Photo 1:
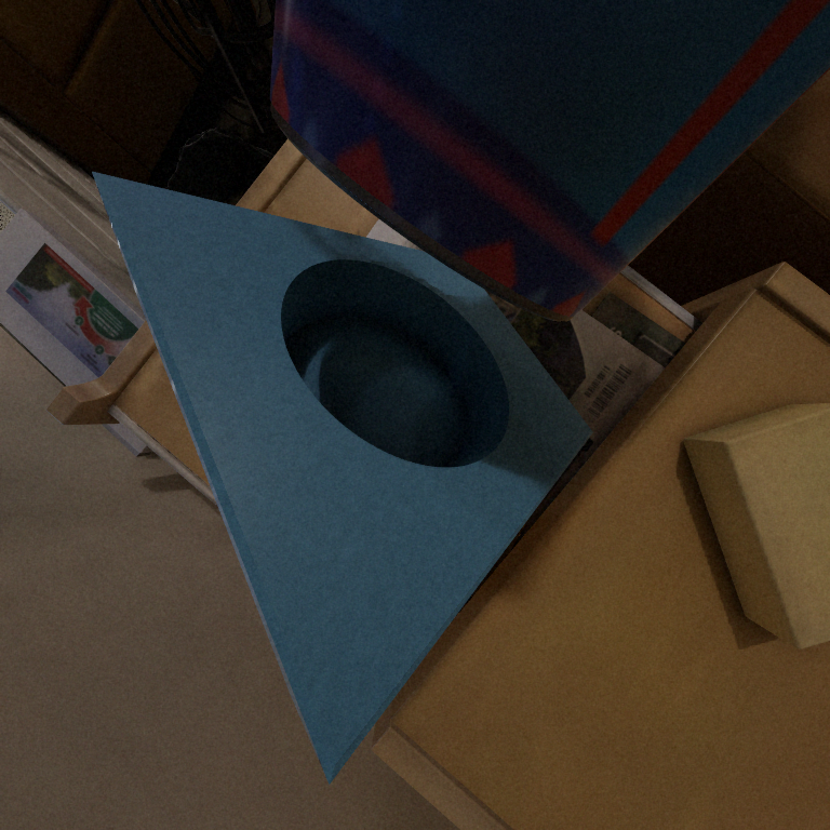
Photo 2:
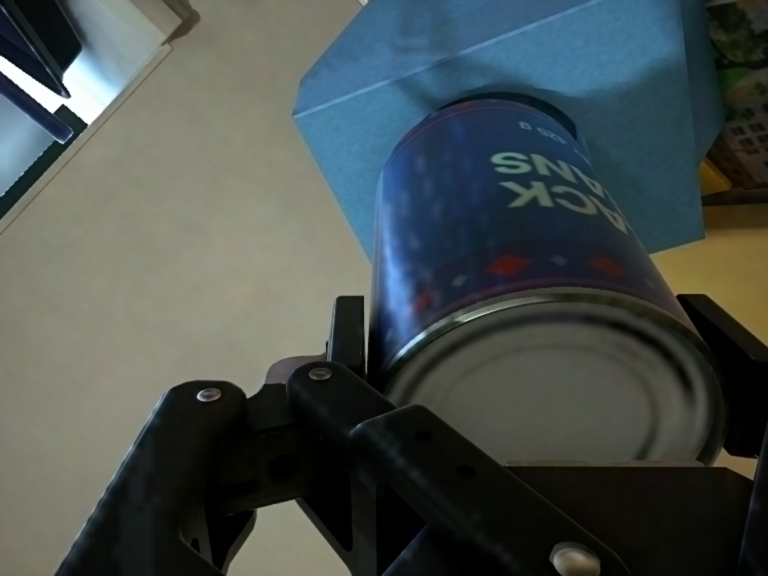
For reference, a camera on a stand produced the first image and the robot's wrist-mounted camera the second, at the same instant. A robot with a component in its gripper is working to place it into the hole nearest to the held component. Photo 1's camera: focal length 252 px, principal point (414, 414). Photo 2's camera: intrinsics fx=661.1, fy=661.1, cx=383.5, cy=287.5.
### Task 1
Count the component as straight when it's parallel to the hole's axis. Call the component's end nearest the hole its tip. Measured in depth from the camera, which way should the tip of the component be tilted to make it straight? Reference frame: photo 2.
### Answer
Toward the camera
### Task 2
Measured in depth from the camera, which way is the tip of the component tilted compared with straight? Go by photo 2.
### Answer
Away from the camera
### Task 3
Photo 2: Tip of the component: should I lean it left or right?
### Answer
Right.
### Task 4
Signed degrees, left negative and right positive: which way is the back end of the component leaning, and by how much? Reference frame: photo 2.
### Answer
+2°
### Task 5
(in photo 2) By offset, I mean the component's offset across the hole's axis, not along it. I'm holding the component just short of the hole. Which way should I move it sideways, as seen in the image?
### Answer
Right.
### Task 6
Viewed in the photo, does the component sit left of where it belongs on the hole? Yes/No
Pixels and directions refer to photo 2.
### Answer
Yes
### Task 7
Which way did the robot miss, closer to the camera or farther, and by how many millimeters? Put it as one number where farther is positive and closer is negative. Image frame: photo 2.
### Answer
-13 mm
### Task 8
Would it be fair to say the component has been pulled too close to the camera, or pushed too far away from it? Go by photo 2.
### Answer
pulled
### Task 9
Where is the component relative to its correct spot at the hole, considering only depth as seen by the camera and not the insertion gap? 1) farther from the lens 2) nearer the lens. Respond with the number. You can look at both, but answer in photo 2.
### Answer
2
